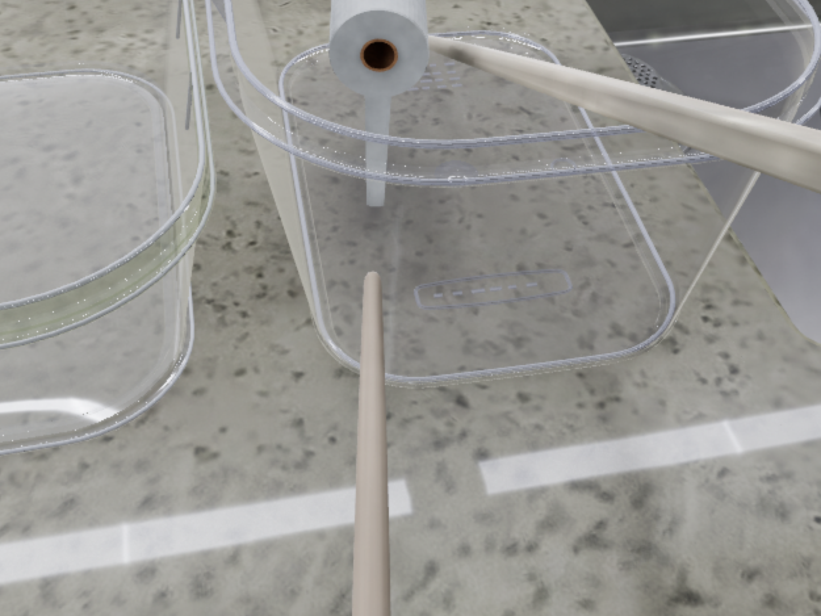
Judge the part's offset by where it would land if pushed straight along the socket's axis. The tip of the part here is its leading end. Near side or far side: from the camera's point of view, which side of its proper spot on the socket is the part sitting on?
Far side
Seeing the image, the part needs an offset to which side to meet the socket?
The right
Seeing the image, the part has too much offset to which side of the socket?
The left
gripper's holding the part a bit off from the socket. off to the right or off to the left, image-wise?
to the left
